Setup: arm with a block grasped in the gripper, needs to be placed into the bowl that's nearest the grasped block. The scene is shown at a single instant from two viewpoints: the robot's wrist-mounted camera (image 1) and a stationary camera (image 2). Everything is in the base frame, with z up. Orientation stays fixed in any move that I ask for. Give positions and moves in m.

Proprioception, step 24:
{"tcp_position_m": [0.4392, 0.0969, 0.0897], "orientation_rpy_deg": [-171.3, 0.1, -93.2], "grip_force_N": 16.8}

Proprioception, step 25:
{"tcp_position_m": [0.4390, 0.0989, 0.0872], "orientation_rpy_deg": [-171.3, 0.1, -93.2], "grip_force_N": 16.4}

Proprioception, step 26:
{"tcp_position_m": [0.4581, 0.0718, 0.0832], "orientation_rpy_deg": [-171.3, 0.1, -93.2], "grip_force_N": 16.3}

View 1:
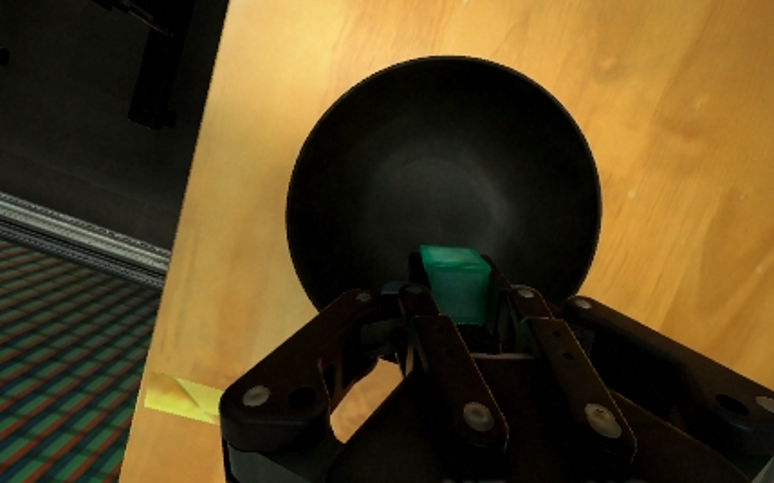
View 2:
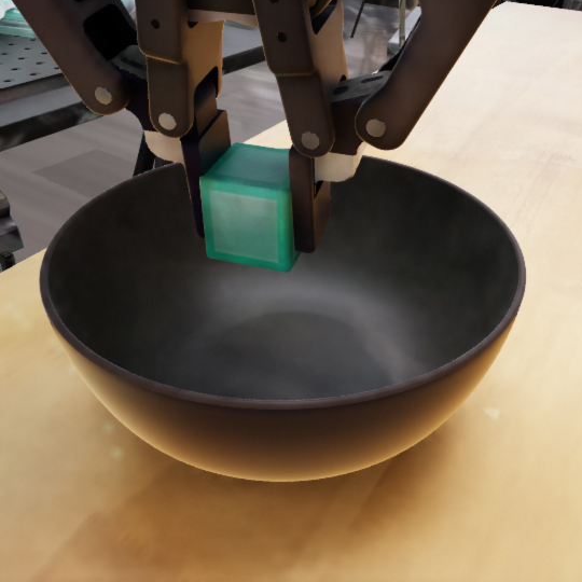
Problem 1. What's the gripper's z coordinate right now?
0.0832
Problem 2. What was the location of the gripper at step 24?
[0.4392, 0.0969, 0.0897]
